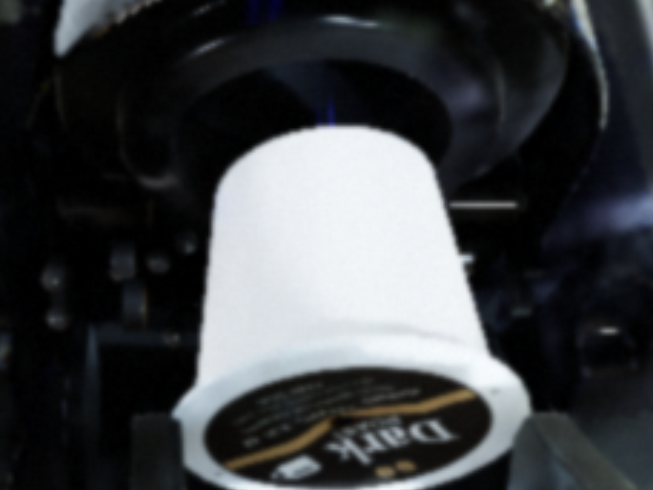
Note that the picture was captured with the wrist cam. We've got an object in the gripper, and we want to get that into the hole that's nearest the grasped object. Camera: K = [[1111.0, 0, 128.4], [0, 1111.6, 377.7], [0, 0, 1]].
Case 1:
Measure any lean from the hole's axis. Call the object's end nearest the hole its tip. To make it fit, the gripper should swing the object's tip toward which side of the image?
Right

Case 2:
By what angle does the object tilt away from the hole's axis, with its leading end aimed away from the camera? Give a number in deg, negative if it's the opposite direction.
5

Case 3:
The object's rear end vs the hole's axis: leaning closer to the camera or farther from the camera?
Closer
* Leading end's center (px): (323, 199)
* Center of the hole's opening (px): (307, 150)
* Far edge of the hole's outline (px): (312, 221)
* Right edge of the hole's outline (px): (451, 136)
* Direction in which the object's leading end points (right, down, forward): [0.00, -0.88, 0.47]
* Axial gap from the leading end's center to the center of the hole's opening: 9.8 mm
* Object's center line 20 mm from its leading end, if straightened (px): (330, 307)
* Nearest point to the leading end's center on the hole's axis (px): (310, 200)
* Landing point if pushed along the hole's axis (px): (320, 149)
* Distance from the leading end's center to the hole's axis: 2.2 mm
